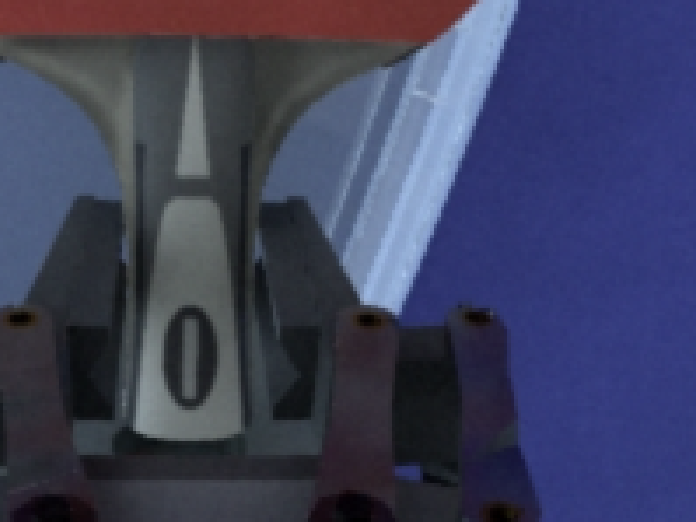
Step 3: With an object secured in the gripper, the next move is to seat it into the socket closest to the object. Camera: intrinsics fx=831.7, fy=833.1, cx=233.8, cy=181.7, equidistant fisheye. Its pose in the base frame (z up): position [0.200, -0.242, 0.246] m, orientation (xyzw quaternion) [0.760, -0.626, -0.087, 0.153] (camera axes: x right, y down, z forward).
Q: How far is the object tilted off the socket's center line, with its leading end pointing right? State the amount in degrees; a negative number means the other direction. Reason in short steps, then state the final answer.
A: Leading end at (189, 412)
50 mm back along its center line: (191, 244)
If it were straight, that would be at (189, 238)
The difference has a component of 1.1 px right
At about 4.3 px/mm, that's 1.1 / 4.3 = 0.3 mm
Its tail end leans asin(0.3 / 50) = 0° that way
Answer: 0
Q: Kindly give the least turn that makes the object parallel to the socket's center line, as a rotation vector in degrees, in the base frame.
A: [-1, 3, 0]
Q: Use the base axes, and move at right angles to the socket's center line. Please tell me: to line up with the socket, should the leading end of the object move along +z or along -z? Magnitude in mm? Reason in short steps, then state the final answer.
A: Move right ≈ -2.5 mm, along [0.17, -0.98, 0.01]
Move farther from the camera ≈ -1.5 mm, along [0.00, -0.01, -1.00]
z: -2.5 × 0.01 + -1.5 × -1.0 = 1.5 mm
Answer: 1.5 mm +z
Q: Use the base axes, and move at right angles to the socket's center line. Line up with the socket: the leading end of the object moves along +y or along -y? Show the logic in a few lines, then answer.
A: Move right ≈ -2.5 mm, along [0.17, -0.98, 0.01]
Move farther from the camera ≈ -1.5 mm, along [0.00, -0.01, -1.00]
y: -2.5 × -0.98 + -1.5 × -0.01 = 2.5 mm
Answer: +y
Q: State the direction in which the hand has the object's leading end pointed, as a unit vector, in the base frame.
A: [-0.98, -0.17, -0.06]
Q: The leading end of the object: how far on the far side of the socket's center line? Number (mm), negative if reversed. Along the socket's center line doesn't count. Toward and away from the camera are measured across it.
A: 1.5
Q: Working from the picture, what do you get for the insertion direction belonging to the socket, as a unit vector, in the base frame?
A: [-0.98, -0.17, 0.00]
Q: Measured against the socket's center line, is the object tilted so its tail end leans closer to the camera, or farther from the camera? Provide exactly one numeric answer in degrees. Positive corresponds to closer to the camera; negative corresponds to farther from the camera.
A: 4
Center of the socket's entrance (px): (179, 444)
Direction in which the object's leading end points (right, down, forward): [-0.04, 0.92, 0.40]
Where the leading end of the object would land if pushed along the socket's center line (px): (189, 441)
